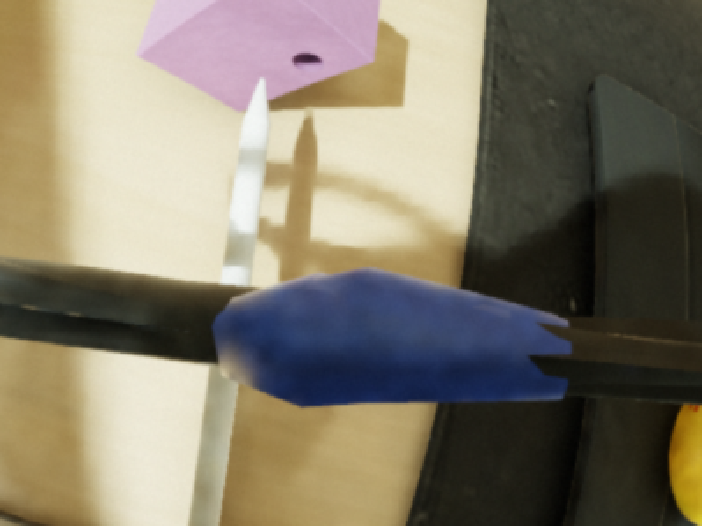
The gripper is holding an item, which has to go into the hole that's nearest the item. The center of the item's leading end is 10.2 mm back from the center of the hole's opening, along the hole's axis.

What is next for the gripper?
Tilt the item's back end 4 degrees left, pivoting on its leading end. Move the item 14 mm right and 1 mm closer to the camera. Then slide it straight in.
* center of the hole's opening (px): [308, 62]
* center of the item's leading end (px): [262, 79]
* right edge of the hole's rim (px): [324, 66]
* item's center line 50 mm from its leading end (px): [244, 219]
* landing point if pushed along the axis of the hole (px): [267, 55]
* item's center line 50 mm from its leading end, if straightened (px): [231, 216]
